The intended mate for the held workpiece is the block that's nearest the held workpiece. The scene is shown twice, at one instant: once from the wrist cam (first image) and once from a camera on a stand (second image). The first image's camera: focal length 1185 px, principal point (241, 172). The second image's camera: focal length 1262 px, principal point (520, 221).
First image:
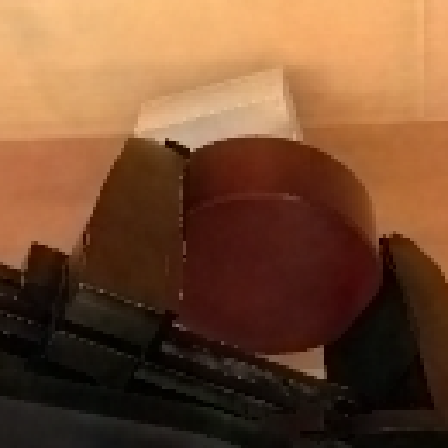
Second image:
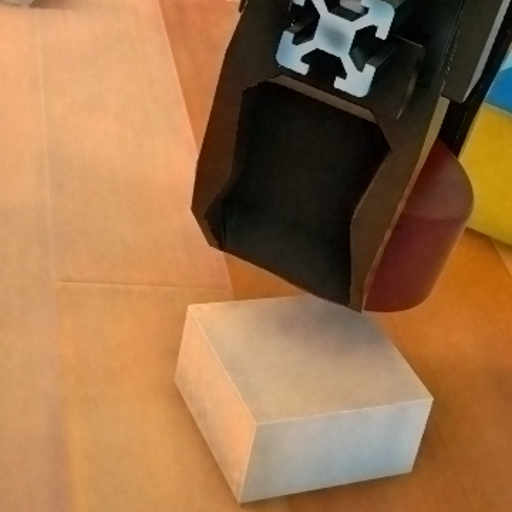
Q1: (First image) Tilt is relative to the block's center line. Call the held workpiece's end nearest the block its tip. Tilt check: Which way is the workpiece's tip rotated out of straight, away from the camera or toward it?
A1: The tip is rotated 16° toward the camera.

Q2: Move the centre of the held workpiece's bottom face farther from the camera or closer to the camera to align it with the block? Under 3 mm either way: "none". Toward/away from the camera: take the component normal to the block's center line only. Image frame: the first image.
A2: none

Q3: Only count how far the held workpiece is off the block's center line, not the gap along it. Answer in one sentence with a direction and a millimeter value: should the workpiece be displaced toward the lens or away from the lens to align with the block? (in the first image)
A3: It should be displaced 2.2 mm away from the lens.

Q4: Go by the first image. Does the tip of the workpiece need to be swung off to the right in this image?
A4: No.

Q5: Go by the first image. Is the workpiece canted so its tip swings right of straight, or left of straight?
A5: Right

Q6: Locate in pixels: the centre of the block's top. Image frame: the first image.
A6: (229, 180)

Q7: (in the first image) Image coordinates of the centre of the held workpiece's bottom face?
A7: (262, 218)

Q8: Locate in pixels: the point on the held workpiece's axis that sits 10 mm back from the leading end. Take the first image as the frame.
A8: (259, 258)

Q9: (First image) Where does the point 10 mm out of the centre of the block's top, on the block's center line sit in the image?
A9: (227, 205)

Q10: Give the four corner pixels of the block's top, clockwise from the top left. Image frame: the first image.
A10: (133, 132), (284, 94), (322, 227), (178, 261)

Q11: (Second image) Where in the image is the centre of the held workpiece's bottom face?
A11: (316, 226)

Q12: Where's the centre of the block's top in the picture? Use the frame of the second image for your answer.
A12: (310, 350)

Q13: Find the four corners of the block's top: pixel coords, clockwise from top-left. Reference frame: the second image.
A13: (185, 303), (355, 289), (436, 399), (255, 425)

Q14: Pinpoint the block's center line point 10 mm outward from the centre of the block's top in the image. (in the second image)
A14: (323, 297)

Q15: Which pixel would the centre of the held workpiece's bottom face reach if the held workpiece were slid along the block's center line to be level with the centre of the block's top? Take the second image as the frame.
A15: (292, 324)

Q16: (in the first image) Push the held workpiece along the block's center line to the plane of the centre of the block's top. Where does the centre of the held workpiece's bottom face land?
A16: (263, 172)
